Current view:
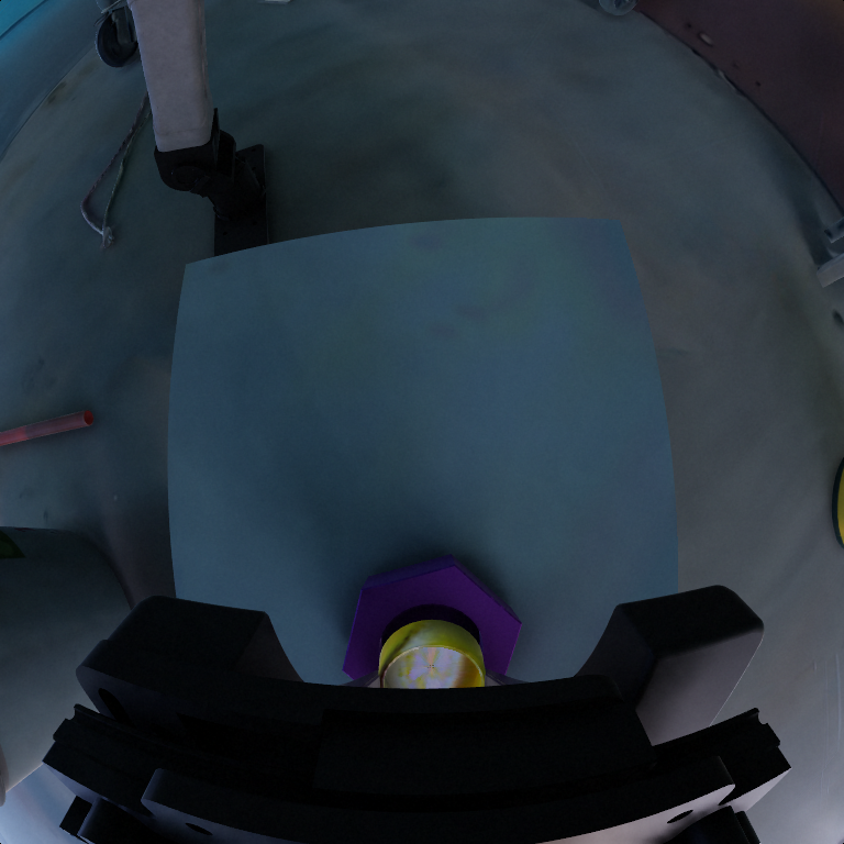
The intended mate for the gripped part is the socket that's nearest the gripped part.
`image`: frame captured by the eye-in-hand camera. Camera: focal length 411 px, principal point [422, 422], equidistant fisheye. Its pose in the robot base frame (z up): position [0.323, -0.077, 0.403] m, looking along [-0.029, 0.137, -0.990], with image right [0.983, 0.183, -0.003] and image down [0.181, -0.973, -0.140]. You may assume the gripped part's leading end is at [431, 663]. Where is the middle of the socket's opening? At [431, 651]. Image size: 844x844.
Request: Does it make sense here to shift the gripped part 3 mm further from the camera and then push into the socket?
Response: No. That move goes the wrong way. Swing the gripped part's rear end 4 deg nearer to the camera, pivoting on its leading end. Shift the gripped part 3 mm nearer to the camera. Then slide it straight in.

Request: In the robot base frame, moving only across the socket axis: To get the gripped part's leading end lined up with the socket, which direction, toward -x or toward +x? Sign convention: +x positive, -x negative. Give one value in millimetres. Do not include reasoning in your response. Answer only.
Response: 0

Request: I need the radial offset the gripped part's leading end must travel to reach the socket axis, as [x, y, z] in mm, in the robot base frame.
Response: [-0.5, 3.1, 0.0]

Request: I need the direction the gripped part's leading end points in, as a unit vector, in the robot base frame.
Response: [-0.02, 0.07, -1.00]
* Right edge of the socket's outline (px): [483, 647]
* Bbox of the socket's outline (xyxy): [379, 604, 483, 694]
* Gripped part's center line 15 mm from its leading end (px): [432, 683]
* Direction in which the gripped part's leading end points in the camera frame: [-0.01, 0.06, 1.00]
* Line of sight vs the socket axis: 24 deg
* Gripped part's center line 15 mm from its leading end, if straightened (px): [431, 681]
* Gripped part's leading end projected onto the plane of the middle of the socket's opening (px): [430, 658]
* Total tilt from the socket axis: 4 deg
